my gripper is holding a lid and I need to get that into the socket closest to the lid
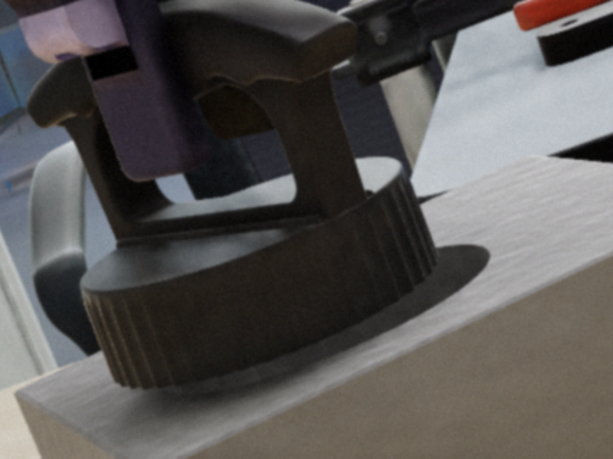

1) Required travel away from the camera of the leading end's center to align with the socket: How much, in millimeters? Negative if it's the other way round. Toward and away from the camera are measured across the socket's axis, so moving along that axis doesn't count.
6.3

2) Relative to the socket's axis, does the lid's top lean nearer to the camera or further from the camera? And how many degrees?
nearer, 1°

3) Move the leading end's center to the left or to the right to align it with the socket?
right

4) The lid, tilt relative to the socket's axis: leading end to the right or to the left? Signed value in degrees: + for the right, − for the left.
-1

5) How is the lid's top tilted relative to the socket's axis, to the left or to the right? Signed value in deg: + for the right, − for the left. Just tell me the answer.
1
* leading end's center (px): (276, 317)
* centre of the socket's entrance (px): (323, 317)
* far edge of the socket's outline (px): (309, 286)
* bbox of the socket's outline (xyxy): [160, 244, 489, 394]
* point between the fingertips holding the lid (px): (214, 148)
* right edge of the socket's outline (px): (488, 249)
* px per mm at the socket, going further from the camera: 1.0
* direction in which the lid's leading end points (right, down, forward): [0.34, 0.92, 0.18]
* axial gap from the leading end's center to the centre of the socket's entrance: 5.0 mm
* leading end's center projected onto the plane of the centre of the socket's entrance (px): (285, 340)
